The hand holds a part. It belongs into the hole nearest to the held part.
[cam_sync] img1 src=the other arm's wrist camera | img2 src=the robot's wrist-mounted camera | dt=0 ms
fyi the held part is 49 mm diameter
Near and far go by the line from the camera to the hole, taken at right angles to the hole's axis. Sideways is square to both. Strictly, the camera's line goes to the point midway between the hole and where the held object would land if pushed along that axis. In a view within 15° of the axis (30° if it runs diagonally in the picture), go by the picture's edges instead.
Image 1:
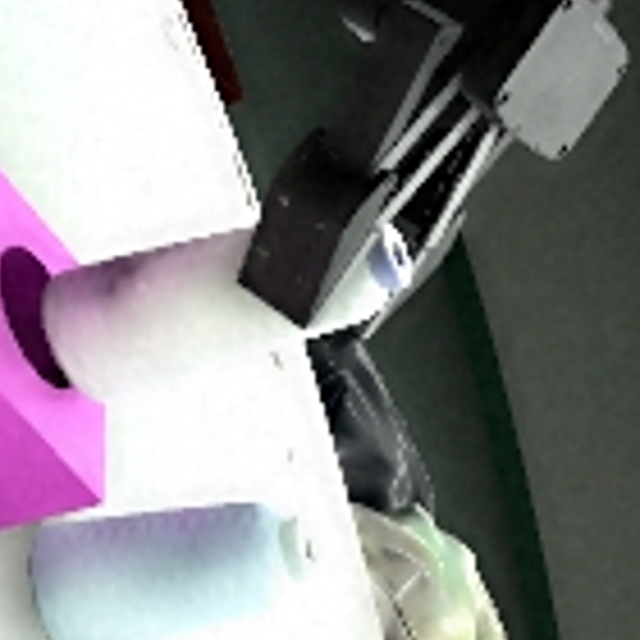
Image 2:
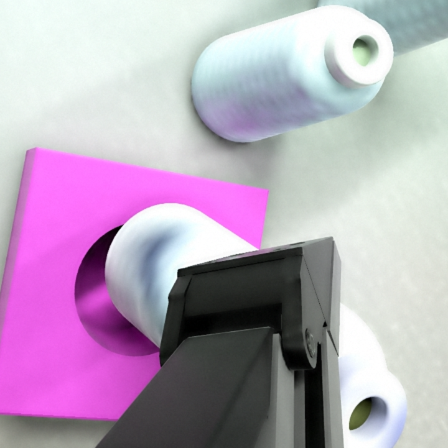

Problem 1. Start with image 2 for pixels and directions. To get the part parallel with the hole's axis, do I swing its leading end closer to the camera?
no
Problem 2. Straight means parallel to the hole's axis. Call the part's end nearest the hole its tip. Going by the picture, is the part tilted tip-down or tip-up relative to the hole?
tip-up
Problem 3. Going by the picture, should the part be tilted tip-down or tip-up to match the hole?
tip-down
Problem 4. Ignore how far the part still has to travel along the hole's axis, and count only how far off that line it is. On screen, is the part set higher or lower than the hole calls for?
higher
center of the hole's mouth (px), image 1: (40, 316)
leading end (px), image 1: (82, 338)
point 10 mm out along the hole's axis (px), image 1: (66, 308)
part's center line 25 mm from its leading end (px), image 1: (145, 319)
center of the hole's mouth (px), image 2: (141, 288)
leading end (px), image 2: (164, 264)
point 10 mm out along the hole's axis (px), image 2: (148, 293)
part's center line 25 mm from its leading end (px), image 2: (190, 284)
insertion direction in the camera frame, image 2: [-0.29, 0.03, 0.96]
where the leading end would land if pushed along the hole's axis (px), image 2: (156, 260)
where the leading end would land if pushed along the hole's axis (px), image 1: (57, 346)
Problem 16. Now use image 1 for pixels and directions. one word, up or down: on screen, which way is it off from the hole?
down
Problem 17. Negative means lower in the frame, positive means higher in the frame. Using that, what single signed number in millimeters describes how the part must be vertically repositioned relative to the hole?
+11.7 mm
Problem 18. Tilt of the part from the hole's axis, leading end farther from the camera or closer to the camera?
farther
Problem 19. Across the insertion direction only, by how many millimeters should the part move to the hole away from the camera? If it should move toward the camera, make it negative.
-4.9 mm
